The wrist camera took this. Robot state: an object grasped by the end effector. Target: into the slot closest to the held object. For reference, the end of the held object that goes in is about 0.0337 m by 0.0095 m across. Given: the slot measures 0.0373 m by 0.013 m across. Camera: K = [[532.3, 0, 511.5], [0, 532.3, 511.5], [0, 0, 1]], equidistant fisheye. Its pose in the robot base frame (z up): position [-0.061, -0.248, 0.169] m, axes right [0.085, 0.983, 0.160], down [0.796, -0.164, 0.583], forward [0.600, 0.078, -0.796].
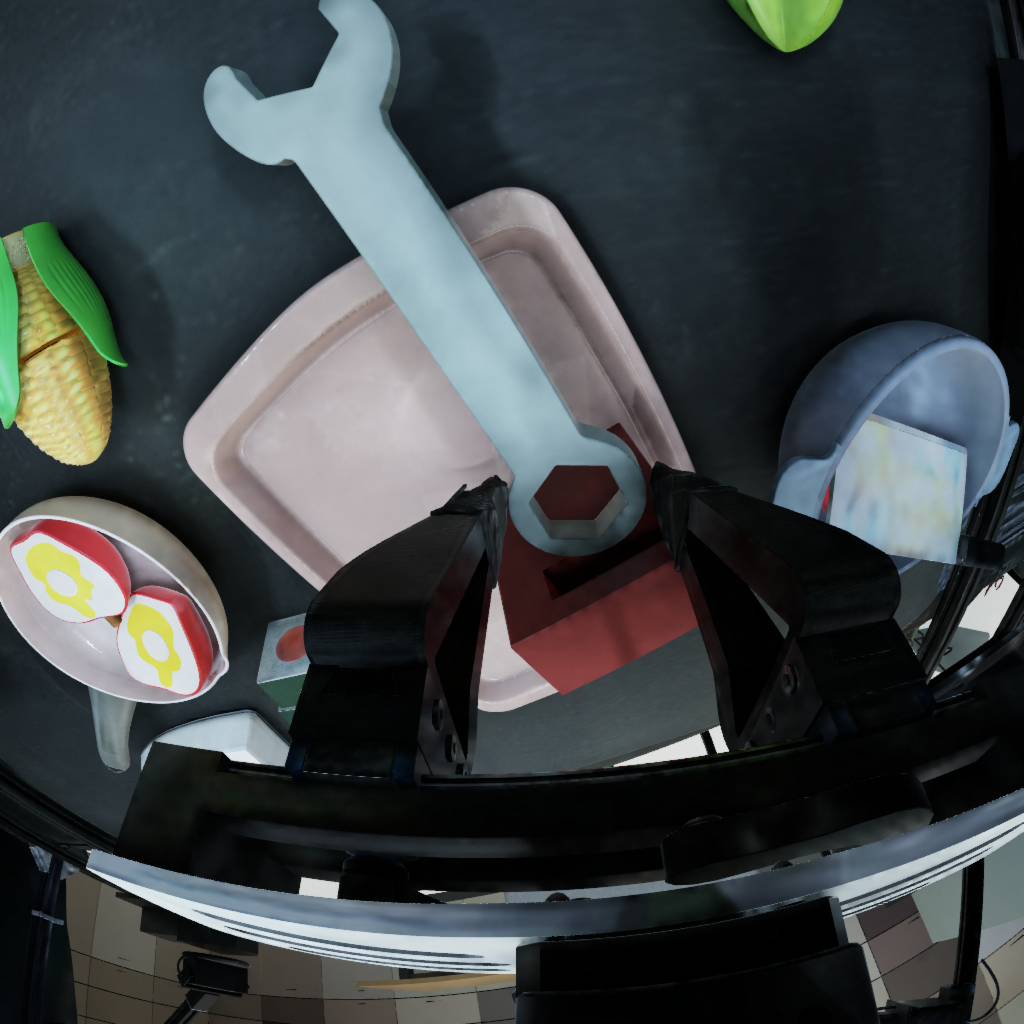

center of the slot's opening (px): (602, 554)
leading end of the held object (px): (605, 539)
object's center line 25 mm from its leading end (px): (566, 476)
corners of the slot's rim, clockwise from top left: (542, 570), (650, 510), (666, 537), (551, 600)
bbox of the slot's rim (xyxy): [542, 510, 666, 600]
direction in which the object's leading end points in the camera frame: [0.51, 0.71, 0.49]
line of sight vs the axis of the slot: 46°
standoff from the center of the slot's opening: 0.7 mm
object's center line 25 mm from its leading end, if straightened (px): (567, 482)
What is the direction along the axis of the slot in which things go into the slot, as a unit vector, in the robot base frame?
[0.90, 0.44, 0.00]
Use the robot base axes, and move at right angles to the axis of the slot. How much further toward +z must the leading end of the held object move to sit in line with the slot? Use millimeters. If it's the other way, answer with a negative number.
4.3
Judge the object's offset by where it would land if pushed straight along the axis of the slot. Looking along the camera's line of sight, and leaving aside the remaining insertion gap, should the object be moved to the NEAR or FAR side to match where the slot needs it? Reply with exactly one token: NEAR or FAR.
NEAR
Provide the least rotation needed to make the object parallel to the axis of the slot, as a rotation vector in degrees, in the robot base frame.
[-3, 5, 1]
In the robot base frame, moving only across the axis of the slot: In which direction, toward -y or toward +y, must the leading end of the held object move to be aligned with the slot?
-y
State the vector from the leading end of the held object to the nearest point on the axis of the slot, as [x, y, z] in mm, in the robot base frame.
[1.2, -2.4, 4.3]
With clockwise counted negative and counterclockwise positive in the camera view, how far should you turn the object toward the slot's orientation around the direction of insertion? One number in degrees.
+6°
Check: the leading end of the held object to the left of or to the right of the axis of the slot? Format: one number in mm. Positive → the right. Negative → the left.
3.1
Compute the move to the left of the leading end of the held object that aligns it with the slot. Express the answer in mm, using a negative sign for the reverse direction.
3.1
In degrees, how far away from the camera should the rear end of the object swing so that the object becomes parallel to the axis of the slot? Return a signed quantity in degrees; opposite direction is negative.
-6
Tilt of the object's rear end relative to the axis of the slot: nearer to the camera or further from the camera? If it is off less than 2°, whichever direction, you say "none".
further
